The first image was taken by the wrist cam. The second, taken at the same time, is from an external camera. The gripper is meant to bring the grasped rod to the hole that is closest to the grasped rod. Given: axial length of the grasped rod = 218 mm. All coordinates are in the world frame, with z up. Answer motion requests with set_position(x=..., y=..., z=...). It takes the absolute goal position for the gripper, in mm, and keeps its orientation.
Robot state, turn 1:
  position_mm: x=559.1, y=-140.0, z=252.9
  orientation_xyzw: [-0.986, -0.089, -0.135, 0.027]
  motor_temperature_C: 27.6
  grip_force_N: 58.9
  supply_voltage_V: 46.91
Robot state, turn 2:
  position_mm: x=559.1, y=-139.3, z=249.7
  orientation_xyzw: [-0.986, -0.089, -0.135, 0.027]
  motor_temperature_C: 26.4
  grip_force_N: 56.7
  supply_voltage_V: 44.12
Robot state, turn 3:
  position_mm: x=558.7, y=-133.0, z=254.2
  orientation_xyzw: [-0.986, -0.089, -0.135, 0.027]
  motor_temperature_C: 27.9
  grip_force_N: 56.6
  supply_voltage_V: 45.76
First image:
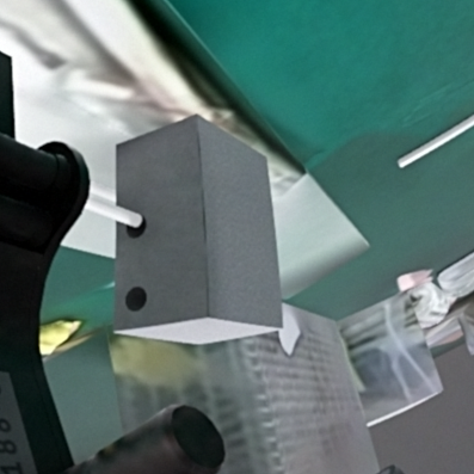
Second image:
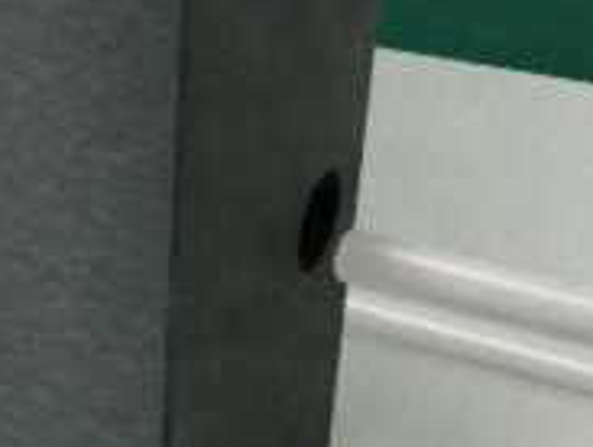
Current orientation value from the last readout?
[-0.986, -0.089, -0.135, 0.027]
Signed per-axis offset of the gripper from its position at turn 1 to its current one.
x=-0.4, y=7.0, z=1.3
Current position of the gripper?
x=558.7, y=-133.0, z=254.2
